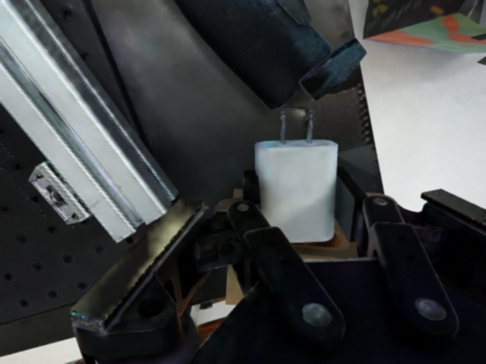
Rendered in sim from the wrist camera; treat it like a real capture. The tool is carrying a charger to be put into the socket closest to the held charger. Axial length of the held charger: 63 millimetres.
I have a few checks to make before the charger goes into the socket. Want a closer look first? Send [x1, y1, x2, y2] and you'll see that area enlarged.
[200, 70, 430, 300]
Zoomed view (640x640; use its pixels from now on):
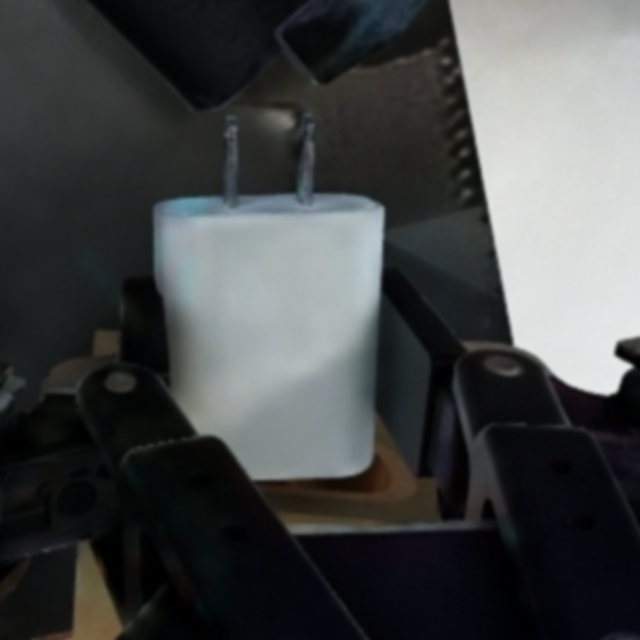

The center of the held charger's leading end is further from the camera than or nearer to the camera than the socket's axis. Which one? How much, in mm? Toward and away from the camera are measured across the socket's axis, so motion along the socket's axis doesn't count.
10.5 mm nearer

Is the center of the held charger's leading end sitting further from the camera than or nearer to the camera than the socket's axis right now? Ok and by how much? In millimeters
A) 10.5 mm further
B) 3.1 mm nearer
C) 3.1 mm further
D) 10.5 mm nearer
D

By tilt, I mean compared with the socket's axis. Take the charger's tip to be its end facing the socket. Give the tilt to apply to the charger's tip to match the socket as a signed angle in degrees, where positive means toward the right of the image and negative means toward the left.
-8°

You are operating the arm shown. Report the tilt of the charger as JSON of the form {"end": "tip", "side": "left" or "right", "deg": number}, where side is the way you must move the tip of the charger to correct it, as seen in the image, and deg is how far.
{"end": "tip", "side": "left", "deg": 8}
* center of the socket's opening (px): (288, 458)
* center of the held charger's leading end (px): (263, 454)
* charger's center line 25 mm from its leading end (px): (264, 326)
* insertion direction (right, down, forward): [-0.10, 0.95, 0.29]
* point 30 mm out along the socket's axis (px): (313, 316)
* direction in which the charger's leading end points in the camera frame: [0.03, 0.97, 0.26]
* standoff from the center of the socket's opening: 4.7 mm
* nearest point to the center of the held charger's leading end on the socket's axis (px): (292, 437)
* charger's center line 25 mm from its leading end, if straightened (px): (283, 329)
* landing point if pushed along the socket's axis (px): (259, 476)
